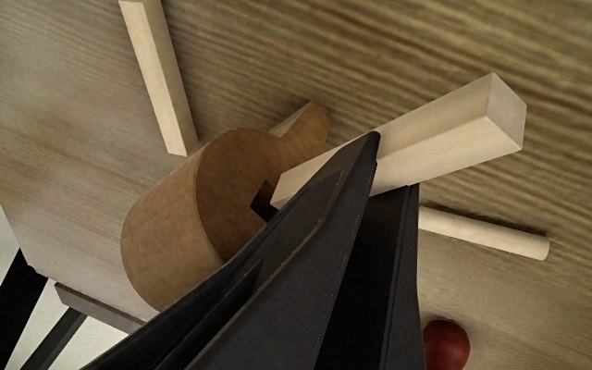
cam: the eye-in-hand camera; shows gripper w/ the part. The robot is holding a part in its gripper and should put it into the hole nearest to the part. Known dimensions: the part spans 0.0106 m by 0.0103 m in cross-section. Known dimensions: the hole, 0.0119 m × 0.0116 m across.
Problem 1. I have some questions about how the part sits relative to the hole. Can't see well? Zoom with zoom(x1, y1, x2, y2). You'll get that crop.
zoom(230, 160, 330, 260)
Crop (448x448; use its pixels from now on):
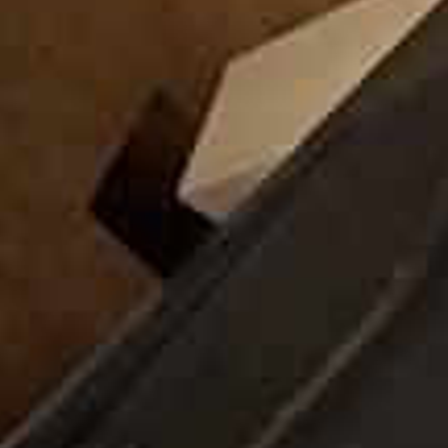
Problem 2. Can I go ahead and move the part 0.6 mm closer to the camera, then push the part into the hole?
No. Swing the part's rear end 4° up in the image and 10° farther from the camera, pivoting on its leading end. Roll it 11° clockwise, as seen from its rear end. Then make that move, and guide it straight in.
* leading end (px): [264, 167]
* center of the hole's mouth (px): [184, 204]
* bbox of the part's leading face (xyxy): [172, 57, 351, 277]
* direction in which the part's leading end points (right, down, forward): [-0.56, 0.24, 0.79]
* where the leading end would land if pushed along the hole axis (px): [192, 205]
